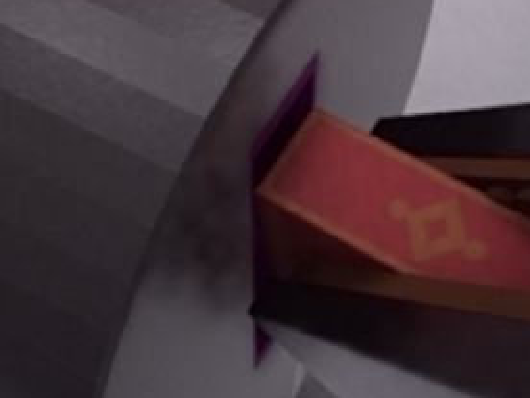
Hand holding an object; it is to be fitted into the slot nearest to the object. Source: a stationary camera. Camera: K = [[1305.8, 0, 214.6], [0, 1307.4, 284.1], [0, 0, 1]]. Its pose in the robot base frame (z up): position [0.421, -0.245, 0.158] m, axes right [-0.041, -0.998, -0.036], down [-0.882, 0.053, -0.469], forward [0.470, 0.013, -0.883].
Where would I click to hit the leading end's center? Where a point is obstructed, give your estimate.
[300, 241]
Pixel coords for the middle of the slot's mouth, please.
[282, 232]
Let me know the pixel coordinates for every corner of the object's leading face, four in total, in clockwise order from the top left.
[314, 104], [335, 278], [289, 347], [252, 192]
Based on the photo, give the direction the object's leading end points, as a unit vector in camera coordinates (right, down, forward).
[-0.82, -0.48, 0.31]
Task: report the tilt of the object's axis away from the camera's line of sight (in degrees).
74°
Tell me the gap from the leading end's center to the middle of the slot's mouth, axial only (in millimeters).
3 mm
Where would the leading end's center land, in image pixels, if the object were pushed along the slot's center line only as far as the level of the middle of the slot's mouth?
[273, 228]
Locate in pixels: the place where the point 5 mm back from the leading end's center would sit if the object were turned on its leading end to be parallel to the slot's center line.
[341, 262]
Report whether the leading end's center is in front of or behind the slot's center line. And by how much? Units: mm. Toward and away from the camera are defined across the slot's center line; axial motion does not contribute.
in front, 4 mm
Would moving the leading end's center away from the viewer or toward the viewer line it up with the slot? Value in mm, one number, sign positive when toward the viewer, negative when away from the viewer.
-4
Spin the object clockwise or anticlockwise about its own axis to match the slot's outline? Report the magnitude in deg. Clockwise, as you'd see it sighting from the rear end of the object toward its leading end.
clockwise, 8°
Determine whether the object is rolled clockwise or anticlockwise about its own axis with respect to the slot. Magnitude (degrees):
anticlockwise, 8°
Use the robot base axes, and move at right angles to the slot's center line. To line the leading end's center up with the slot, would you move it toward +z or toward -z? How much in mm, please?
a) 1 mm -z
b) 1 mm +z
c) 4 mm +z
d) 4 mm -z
d
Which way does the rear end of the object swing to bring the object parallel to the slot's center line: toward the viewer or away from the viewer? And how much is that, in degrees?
away, 3°
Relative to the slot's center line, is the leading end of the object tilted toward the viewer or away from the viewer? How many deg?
away, 3°
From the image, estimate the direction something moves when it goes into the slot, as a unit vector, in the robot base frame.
[0.55, 0.84, 0.00]
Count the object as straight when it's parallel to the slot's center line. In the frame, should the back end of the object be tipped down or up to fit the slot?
up
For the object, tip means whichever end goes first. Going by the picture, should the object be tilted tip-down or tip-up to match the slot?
tip-down
